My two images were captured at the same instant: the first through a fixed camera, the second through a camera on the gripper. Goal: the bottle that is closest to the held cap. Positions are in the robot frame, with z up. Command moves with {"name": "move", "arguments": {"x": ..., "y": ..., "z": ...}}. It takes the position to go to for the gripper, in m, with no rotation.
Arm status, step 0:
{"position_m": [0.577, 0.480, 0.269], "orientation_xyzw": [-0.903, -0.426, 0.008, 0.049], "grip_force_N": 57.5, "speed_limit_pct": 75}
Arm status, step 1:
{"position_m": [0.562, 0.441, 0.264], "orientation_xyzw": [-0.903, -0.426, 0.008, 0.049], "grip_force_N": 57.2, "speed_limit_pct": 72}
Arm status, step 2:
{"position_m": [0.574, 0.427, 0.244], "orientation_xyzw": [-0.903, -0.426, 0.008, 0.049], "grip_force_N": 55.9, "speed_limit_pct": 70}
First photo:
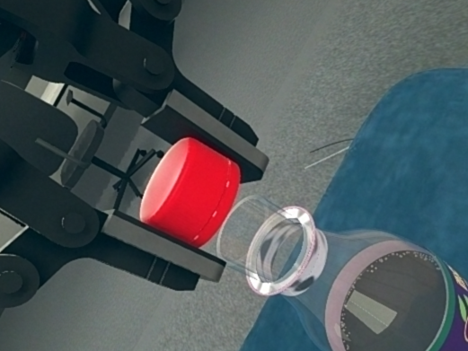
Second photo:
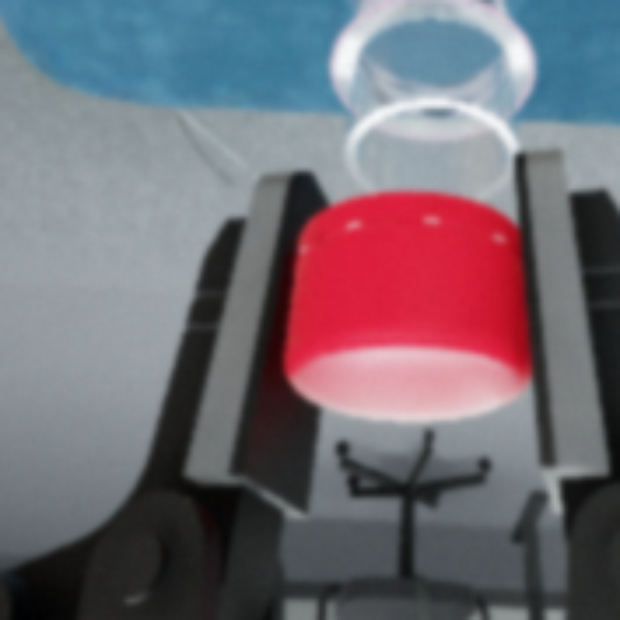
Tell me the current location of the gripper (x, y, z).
[0.574, 0.427, 0.244]
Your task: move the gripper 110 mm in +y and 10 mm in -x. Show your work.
Now at [0.574, 0.427, 0.244]
Move by [-0.010, 0.110, 0.000]
x: 0.574 - 0.010 = 0.564
y: 0.427 + 0.110 = 0.537
z: 0.244 + 0.000 = 0.244
Answer: {"name": "move", "arguments": {"x": 0.564, "y": 0.537, "z": 0.244}}
